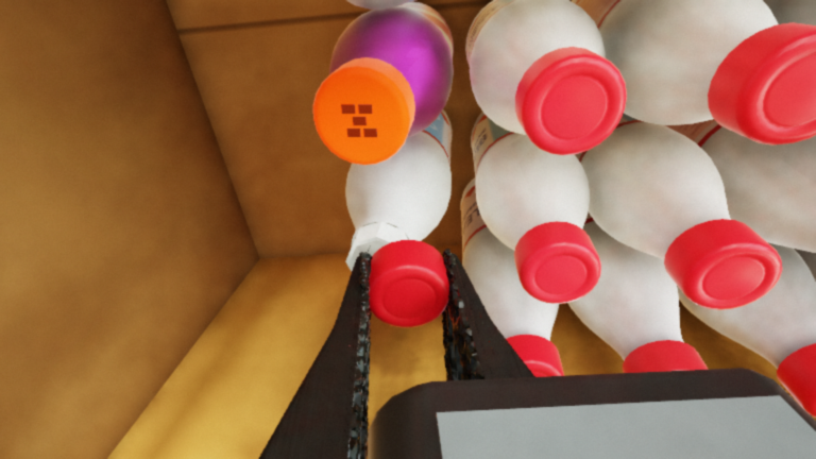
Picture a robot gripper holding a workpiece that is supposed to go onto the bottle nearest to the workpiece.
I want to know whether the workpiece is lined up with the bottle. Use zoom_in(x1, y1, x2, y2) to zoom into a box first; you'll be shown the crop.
zoom_in(270, 140, 490, 360)
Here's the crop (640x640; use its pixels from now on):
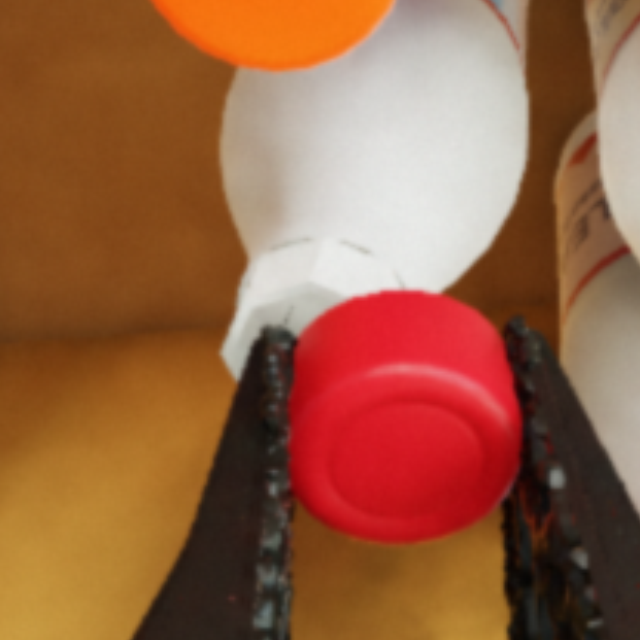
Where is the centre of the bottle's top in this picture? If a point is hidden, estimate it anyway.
(312, 359)
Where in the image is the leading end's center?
(397, 385)
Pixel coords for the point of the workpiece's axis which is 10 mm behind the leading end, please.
(402, 439)
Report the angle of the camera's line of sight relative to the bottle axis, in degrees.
38 deg
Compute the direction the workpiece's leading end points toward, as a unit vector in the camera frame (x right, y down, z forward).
[-0.07, -0.54, 0.84]
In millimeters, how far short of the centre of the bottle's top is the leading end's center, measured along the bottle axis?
3.1 mm
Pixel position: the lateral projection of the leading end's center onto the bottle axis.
(308, 374)
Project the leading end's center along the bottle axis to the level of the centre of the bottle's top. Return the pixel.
(399, 370)
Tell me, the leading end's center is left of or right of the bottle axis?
right
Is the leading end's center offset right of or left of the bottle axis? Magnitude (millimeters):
right, 11.2 mm
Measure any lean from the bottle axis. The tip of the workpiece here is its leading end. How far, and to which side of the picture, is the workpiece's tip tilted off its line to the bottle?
10° to the left
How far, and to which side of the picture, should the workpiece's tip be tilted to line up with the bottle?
10° to the right
